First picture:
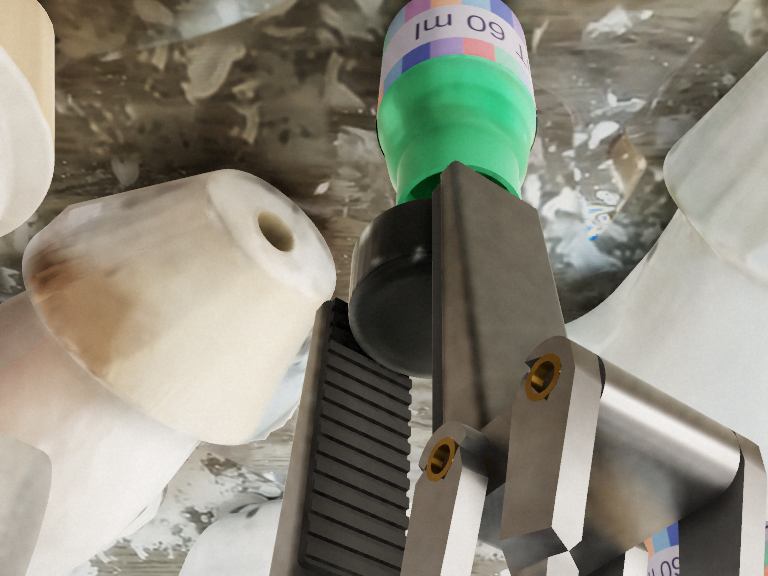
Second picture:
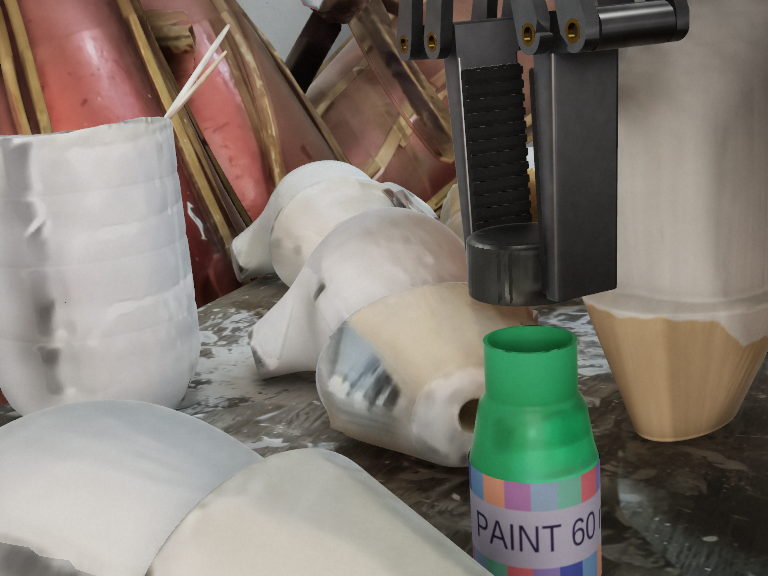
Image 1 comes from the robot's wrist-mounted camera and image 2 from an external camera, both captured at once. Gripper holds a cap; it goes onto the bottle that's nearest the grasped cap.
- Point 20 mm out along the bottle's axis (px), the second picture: [527, 274]
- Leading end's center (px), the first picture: [436, 265]
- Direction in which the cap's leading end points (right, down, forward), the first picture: [0.04, -0.66, 0.75]
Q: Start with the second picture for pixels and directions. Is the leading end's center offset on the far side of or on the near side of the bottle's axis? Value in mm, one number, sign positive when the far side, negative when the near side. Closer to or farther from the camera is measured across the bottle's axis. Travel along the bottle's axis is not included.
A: 5.4
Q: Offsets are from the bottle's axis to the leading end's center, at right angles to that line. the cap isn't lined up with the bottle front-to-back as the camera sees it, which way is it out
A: back, away from the camera
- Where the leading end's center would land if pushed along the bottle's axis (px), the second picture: [528, 333]
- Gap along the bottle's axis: 13.7 mm
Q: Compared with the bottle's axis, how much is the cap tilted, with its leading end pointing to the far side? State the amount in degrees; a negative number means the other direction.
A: 0
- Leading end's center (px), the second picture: [527, 290]
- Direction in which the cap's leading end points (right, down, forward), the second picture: [0.08, 0.96, 0.25]
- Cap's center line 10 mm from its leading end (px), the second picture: [525, 257]
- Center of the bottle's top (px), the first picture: [458, 218]
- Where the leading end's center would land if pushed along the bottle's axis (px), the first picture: [436, 225]
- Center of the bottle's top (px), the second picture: [529, 338]
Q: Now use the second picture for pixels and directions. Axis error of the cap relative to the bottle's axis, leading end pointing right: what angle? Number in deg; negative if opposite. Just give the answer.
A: 0
